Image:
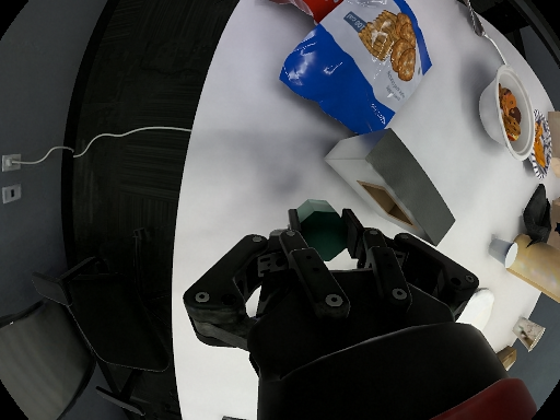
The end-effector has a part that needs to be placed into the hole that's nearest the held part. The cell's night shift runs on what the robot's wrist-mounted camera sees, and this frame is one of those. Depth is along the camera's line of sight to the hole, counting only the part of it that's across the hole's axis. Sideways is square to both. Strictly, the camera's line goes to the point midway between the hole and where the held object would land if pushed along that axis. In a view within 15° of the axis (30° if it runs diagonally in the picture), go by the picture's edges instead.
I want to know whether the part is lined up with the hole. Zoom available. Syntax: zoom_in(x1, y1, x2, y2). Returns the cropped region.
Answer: zoom_in(280, 110, 470, 300)
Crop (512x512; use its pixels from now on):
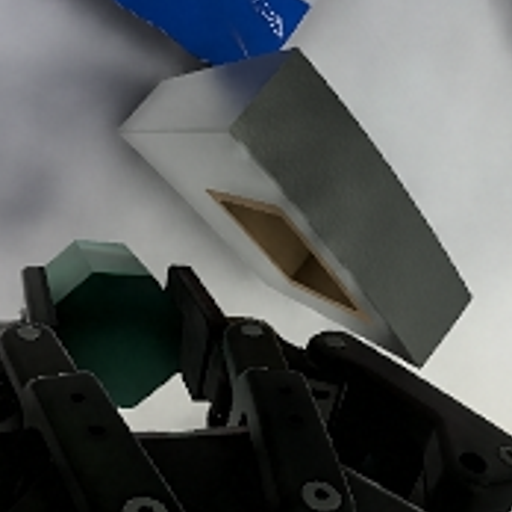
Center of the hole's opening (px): [286, 252]
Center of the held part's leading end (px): [153, 277]
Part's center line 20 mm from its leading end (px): [99, 322]
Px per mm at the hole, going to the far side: 0.7
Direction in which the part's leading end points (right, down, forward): [0.75, -0.64, -0.17]
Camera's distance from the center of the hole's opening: 20.0 cm
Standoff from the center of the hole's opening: 36 mm
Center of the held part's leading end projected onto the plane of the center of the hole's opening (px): [235, 184]
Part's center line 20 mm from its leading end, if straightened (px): [105, 329]
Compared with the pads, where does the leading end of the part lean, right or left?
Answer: Right
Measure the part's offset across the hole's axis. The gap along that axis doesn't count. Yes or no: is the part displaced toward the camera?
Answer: Yes
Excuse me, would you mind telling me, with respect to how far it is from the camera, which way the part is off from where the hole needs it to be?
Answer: Too near the camera
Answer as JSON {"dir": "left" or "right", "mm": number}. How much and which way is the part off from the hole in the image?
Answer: {"dir": "left", "mm": 25}
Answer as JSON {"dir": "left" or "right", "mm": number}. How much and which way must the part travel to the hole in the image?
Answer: {"dir": "right", "mm": 25}
